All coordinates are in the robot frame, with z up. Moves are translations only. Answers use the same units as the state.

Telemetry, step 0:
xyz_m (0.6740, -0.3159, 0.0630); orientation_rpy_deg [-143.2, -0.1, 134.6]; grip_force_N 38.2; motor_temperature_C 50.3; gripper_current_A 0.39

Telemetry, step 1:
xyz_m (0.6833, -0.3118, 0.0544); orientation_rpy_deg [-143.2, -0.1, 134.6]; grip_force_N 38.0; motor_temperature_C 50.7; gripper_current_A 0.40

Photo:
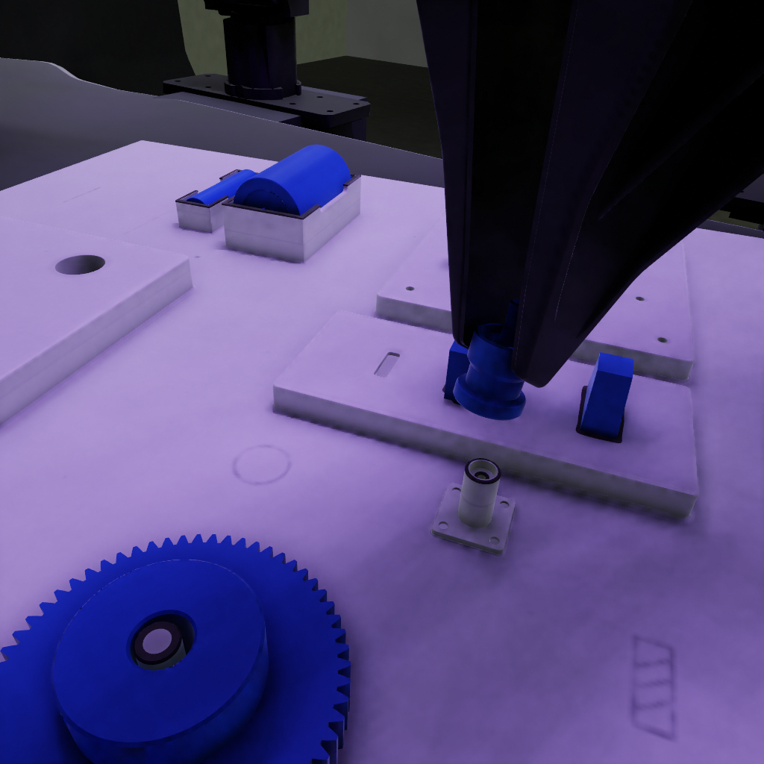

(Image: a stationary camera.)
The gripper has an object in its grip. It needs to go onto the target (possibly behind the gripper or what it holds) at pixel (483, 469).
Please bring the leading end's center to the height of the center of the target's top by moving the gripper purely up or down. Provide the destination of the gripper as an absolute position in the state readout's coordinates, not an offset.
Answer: (0.6833, -0.3118, 0.0331)
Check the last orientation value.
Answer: [-143.2, -0.1, 134.6]
